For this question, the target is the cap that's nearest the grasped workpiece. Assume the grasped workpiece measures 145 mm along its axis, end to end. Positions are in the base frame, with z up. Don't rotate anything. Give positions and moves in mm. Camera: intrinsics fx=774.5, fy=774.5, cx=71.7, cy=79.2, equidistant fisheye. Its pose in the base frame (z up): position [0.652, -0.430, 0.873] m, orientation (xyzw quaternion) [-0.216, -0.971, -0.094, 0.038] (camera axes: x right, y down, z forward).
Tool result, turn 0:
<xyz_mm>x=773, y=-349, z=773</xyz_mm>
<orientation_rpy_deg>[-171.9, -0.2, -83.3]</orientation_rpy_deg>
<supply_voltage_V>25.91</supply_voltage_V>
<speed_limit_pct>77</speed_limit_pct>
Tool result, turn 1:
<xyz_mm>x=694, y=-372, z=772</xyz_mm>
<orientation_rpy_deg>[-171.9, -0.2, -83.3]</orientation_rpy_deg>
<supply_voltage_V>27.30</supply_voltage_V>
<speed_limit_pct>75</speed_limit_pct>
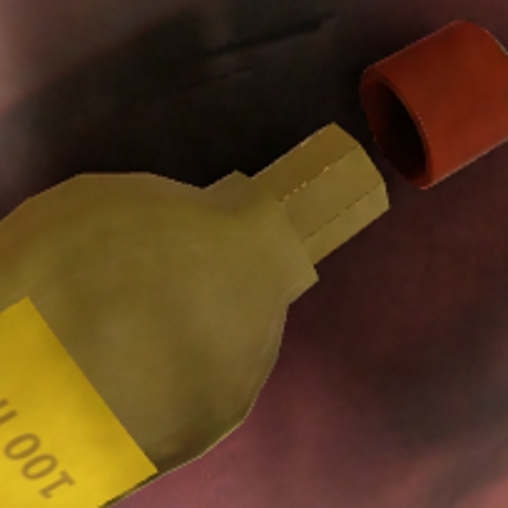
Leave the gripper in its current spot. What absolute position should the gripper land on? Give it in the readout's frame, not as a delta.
x=694, y=-372, z=772
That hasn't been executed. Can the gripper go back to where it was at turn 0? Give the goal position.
x=773, y=-349, z=773
